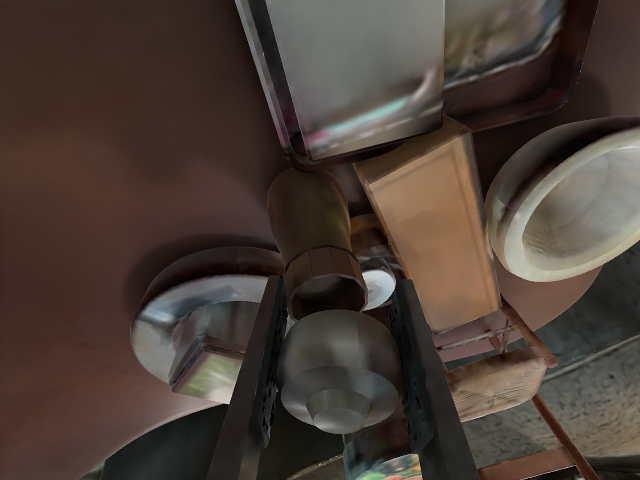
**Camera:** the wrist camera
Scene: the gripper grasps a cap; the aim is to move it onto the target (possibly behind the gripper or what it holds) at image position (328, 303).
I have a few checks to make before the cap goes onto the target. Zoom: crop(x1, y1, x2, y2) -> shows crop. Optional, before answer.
crop(270, 190, 510, 430)
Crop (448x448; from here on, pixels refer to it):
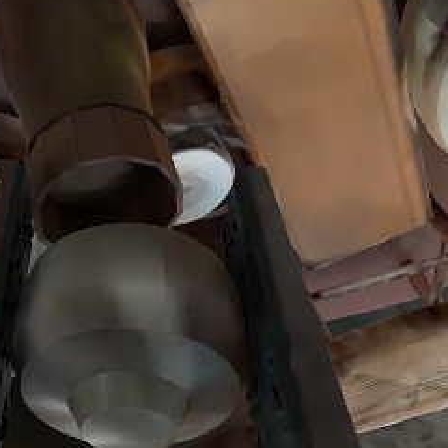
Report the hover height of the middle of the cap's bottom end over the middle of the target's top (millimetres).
24 mm
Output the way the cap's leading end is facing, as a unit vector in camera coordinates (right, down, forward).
[0.05, -0.55, 0.83]
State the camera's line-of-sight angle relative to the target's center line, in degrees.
49°
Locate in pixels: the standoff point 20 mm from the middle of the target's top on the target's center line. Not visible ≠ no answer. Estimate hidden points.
(125, 285)
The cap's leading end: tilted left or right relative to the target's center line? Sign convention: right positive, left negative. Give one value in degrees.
+10
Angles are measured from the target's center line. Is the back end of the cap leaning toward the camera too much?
Yes
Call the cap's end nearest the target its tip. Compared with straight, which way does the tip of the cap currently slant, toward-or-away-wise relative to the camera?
Away from the camera
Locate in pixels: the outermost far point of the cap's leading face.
(140, 353)
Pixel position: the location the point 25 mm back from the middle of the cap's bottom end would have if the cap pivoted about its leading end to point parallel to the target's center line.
(158, 427)
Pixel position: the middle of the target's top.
(109, 212)
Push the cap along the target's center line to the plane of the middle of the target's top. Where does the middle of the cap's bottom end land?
(108, 204)
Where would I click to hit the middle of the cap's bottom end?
(128, 294)
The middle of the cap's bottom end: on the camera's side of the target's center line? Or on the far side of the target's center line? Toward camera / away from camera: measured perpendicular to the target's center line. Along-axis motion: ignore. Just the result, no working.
Camera's side
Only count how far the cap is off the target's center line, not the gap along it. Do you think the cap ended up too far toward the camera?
Yes
